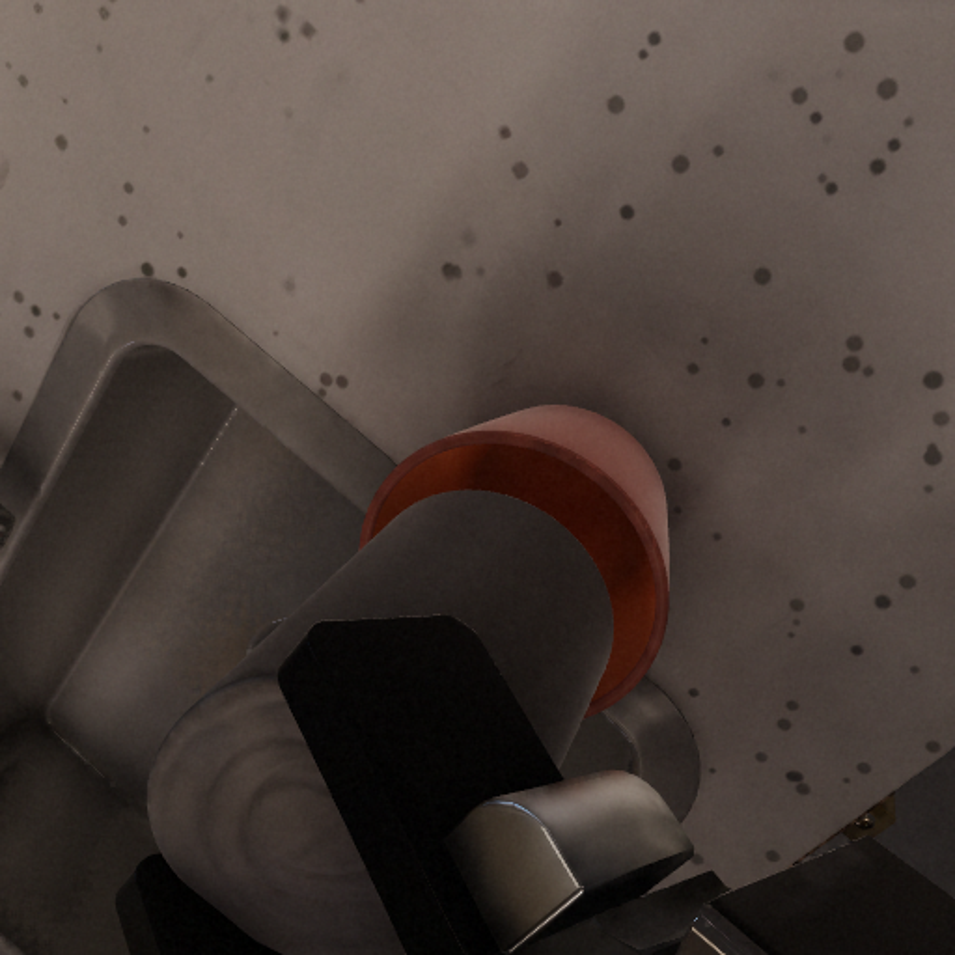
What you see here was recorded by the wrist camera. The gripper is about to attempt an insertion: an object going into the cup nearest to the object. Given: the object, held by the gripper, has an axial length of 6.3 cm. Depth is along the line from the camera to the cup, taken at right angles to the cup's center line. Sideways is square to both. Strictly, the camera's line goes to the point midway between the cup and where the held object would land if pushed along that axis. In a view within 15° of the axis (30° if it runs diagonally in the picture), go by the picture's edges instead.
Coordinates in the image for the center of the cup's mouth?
(505, 587)

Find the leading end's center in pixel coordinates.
(487, 609)

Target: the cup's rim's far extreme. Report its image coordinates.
(436, 685)

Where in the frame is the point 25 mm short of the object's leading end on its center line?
(430, 687)

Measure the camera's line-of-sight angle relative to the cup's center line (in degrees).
32.0

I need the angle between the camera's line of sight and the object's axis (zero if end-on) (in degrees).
33.6

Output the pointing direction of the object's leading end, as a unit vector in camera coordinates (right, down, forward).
[0.33, -0.34, 0.88]

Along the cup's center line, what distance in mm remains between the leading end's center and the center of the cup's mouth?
14.1 mm

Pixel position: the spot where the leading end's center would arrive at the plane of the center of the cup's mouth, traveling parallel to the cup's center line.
(512, 573)

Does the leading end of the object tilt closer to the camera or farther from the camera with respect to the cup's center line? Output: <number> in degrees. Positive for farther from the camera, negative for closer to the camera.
0.0

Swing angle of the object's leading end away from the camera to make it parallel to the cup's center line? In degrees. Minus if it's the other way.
0.0

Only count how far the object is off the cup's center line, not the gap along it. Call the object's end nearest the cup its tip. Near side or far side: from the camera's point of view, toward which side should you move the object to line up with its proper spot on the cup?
Far side

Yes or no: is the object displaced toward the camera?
Yes
